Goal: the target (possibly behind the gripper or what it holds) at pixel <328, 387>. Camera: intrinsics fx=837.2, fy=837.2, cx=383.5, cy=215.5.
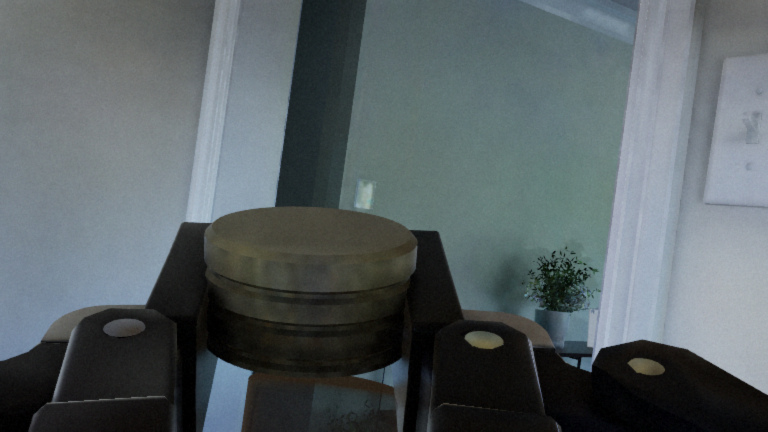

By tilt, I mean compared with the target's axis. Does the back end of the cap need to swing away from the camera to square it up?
Yes

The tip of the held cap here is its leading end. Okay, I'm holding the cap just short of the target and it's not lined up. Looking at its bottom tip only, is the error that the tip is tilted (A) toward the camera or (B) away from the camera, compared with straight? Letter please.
B

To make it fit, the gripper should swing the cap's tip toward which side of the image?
Left

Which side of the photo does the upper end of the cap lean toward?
The left.

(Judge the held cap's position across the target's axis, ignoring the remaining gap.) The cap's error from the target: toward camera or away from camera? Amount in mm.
Toward camera, 3.8 mm.

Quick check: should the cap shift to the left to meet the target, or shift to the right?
It should shift to the right.

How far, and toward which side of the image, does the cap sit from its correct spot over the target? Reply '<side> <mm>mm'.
left 4.3mm

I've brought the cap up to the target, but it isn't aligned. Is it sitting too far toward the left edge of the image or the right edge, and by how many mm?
The left edge, 4.3 mm
